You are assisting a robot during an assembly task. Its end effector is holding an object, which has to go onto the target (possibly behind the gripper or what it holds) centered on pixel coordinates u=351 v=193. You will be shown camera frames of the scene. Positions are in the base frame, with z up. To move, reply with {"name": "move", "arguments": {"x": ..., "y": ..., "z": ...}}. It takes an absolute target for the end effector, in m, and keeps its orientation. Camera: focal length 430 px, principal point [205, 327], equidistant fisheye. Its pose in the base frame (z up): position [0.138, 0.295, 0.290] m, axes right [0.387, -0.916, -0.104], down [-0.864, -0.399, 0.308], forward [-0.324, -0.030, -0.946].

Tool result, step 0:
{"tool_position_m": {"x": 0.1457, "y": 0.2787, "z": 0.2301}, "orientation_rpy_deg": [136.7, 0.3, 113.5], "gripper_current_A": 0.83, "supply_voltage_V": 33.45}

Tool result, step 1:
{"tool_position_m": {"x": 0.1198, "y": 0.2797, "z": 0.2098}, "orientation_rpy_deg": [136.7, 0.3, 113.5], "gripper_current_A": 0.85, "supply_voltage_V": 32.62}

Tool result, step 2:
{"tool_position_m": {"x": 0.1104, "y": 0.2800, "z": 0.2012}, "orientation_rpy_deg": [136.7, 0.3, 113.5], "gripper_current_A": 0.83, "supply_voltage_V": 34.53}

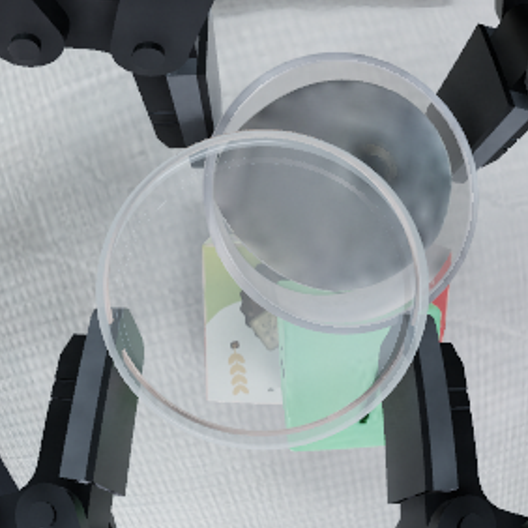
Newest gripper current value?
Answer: 0.83 A
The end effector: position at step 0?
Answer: {"x": 0.1457, "y": 0.2787, "z": 0.2301}
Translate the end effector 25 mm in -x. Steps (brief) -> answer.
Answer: Now at {"x": 0.1104, "y": 0.2800, "z": 0.2012}
Move by {"x": -0.0250, "y": 0.0000, "z": 0.0000}
x: 0.1104 - 0.0250 = 0.0854
y: 0.2800 + 0.0000 = 0.2800
z: 0.2012 + 0.0000 = 0.2012
Answer: {"name": "move", "arguments": {"x": 0.0854, "y": 0.2800, "z": 0.2012}}
